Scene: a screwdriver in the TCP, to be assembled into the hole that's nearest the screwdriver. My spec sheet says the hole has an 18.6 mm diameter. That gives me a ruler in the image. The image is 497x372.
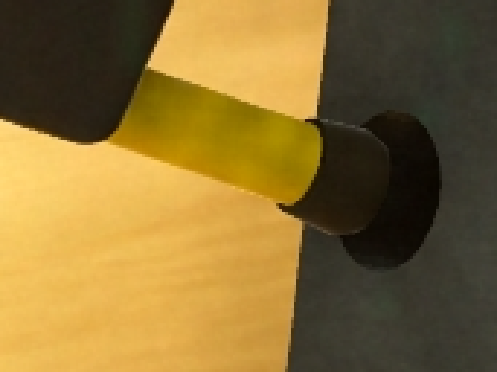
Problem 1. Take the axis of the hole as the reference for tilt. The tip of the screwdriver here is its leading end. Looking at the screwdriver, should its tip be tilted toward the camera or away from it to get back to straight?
away
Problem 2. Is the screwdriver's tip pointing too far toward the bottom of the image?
Yes
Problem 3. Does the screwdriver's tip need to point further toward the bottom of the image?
No
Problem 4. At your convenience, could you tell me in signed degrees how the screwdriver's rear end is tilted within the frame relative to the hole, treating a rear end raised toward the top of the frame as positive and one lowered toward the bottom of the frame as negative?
+9°
